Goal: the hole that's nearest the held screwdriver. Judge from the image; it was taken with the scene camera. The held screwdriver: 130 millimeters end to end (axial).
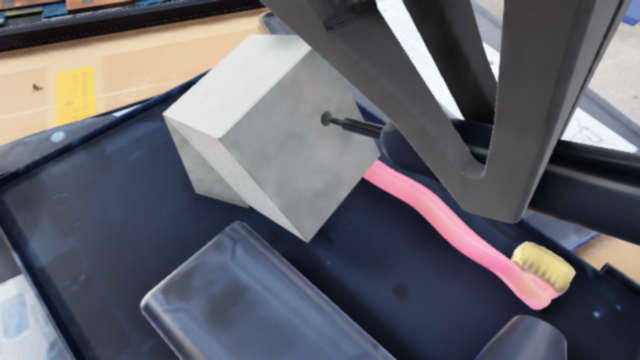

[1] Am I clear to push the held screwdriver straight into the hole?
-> Yes. It's lined up and straight, so guide it straight in.
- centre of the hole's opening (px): [326, 118]
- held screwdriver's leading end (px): [328, 119]
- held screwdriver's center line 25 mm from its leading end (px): [377, 132]
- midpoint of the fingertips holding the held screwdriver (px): [505, 191]
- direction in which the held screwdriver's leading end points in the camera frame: [-0.66, -0.29, 0.70]
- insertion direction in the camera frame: [-0.65, -0.28, 0.71]
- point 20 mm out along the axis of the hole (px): [364, 128]
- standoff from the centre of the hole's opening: 1.1 mm
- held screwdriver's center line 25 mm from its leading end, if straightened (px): [376, 131]
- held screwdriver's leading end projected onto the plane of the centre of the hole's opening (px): [326, 118]
